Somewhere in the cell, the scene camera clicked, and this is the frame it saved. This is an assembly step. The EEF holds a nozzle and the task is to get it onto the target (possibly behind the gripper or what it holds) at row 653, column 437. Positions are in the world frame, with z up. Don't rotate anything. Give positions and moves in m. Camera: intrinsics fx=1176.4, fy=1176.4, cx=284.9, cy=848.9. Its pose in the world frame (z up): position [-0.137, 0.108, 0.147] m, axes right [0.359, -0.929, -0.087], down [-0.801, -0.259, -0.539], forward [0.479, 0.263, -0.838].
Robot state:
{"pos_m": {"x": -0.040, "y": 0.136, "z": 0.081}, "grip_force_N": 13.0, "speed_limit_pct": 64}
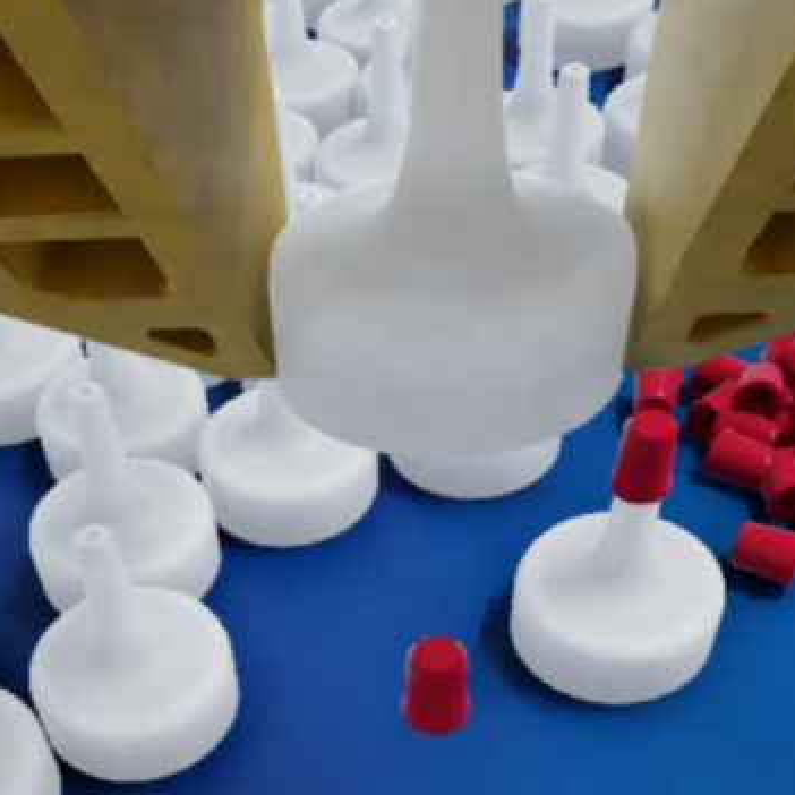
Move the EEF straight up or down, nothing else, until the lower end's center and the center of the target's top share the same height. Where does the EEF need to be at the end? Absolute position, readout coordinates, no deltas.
{"x": -0.040, "y": 0.136, "z": 0.043}
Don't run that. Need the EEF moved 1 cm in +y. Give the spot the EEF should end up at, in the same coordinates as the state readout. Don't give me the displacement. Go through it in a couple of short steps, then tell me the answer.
Now at {"x": -0.040, "y": 0.136, "z": 0.081}
Move by {"x": 0.000, "y": 0.010, "z": 0.000}
x: -0.040 + 0.000 = -0.040
y: 0.136 + 0.010 = 0.146
z: 0.081 + 0.000 = 0.081
Final answer: {"x": -0.040, "y": 0.146, "z": 0.081}
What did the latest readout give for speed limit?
64%
